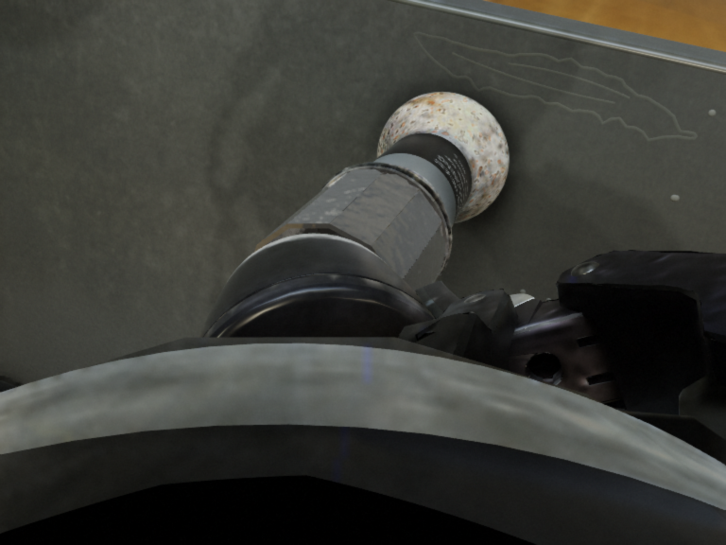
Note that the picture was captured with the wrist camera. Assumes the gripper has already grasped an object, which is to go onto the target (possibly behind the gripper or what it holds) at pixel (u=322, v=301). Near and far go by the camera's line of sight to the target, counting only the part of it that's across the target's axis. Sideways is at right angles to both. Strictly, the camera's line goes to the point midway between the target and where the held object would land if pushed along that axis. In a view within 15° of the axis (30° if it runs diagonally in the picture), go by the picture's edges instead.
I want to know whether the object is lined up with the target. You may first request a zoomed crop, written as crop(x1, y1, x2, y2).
crop(220, 120, 570, 470)
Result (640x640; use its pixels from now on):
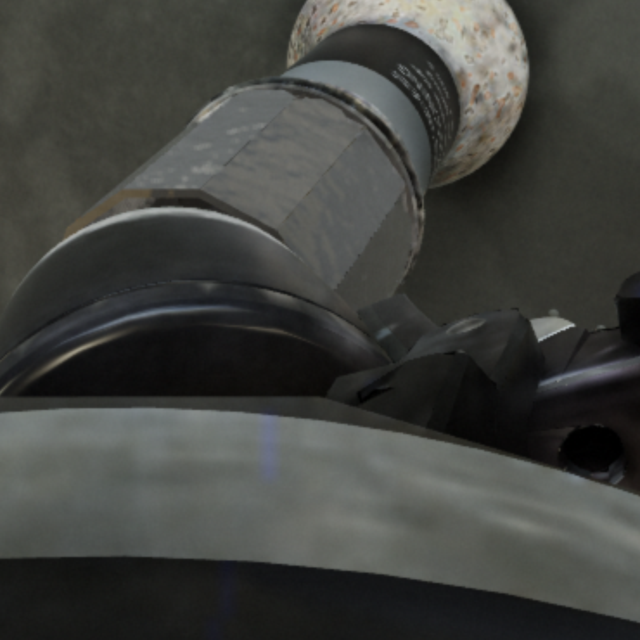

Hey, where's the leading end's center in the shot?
(169, 372)

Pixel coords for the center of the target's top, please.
(186, 331)

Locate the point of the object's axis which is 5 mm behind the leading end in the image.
(171, 386)

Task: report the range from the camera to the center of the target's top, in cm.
20.2 cm

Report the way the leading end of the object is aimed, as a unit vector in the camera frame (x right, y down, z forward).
[-0.12, -0.33, 0.93]

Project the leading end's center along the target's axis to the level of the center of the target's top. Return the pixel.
(212, 321)

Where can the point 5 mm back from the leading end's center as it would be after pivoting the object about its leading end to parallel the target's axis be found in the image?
(154, 389)

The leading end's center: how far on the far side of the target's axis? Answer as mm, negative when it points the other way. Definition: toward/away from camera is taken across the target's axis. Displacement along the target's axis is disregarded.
-5

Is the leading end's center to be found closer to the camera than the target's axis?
Yes

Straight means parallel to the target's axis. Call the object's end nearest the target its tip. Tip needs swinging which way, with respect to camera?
Toward the camera.

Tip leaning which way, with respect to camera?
Away from the camera.

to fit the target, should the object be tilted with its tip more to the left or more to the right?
right

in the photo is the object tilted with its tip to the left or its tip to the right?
left

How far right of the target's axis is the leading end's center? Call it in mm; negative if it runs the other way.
2

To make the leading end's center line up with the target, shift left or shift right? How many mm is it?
Left, 2 mm
